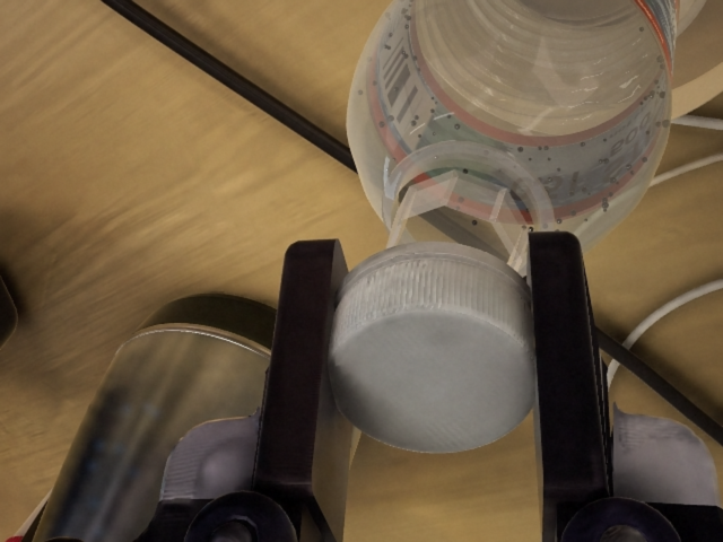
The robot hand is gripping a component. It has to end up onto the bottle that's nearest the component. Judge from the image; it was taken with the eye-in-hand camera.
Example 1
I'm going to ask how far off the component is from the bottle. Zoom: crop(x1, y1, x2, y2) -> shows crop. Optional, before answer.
crop(220, 40, 660, 480)
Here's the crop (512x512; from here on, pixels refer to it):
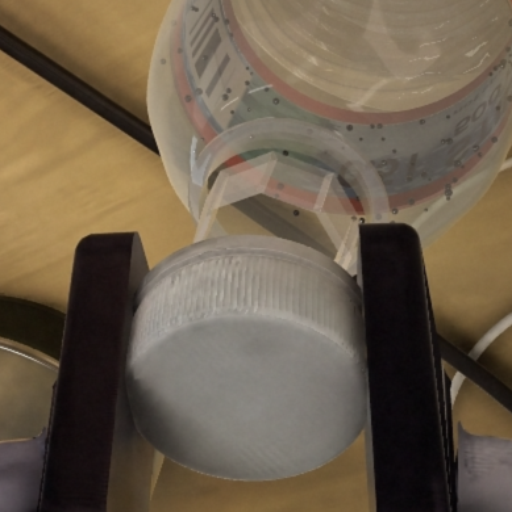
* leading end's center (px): [248, 329]
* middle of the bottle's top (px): [269, 253]
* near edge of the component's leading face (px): [282, 236]
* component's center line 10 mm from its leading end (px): [246, 390]
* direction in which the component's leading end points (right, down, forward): [0.10, -0.63, 0.77]
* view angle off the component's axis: 43 deg
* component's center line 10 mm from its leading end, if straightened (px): [227, 388]
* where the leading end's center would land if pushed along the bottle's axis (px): [292, 210]

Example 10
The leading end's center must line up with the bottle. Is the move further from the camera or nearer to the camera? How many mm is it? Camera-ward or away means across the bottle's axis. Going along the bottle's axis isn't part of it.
further, 8.6 mm

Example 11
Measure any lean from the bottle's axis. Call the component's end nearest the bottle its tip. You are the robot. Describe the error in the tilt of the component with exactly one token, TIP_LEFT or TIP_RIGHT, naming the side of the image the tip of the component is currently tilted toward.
TIP_LEFT

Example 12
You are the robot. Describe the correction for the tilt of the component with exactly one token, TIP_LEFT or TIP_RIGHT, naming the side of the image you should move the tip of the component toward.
TIP_RIGHT

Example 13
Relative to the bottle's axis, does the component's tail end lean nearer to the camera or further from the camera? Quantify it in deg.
nearer, 3 deg
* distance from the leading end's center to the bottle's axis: 8.7 mm
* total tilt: 12 deg
